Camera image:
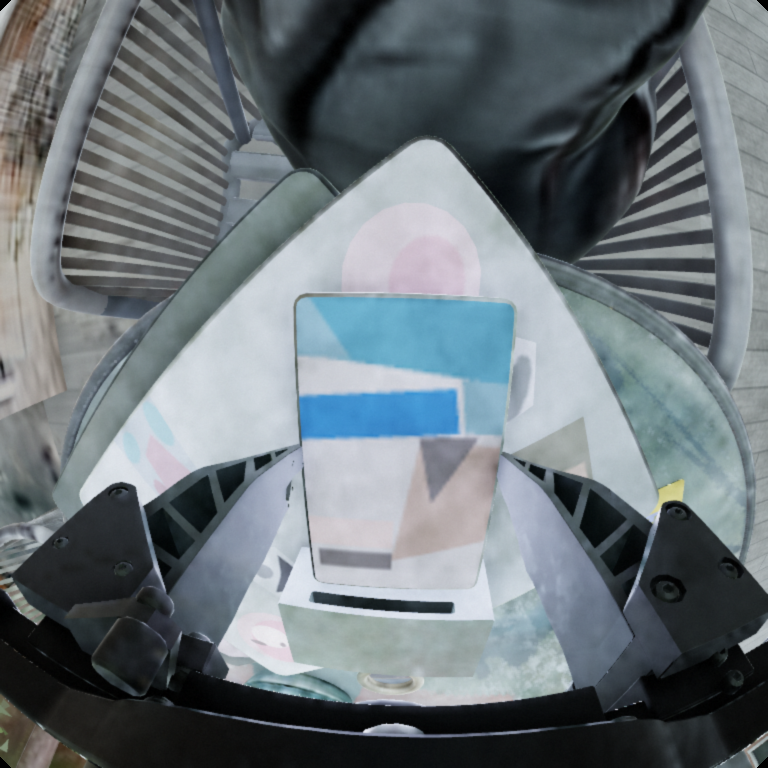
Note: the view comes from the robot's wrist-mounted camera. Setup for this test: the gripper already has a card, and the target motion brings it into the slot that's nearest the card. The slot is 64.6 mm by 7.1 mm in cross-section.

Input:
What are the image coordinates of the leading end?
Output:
(394, 584)
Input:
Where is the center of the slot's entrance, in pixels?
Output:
(381, 604)
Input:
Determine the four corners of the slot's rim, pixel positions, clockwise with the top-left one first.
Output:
(311, 590), (454, 602), (455, 613), (308, 601)
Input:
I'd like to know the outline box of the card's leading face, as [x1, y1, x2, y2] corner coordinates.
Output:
[315, 572, 473, 590]
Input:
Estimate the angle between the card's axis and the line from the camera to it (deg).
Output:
43
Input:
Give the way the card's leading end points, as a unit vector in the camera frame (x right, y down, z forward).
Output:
[-0.02, 0.96, 0.27]
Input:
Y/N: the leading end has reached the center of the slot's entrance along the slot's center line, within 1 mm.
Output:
No
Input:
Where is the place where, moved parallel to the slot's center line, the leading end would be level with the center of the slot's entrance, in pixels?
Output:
(392, 615)
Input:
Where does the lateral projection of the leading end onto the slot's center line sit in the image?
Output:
(382, 573)
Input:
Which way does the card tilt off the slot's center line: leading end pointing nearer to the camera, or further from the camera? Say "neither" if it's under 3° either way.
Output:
neither
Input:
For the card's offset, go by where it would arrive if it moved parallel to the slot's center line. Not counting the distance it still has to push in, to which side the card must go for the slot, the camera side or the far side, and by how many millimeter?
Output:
To the far side, 6.1 mm.
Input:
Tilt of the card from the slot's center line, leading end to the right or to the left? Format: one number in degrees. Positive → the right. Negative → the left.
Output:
0
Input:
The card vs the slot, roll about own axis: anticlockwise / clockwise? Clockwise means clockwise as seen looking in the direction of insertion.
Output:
Anticlockwise
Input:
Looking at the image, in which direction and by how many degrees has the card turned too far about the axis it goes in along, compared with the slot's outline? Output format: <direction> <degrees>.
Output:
counterclockwise 2
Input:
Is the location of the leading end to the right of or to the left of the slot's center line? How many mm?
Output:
5.1 mm right
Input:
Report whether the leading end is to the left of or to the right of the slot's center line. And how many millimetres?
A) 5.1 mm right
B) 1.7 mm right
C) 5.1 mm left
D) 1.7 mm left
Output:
A
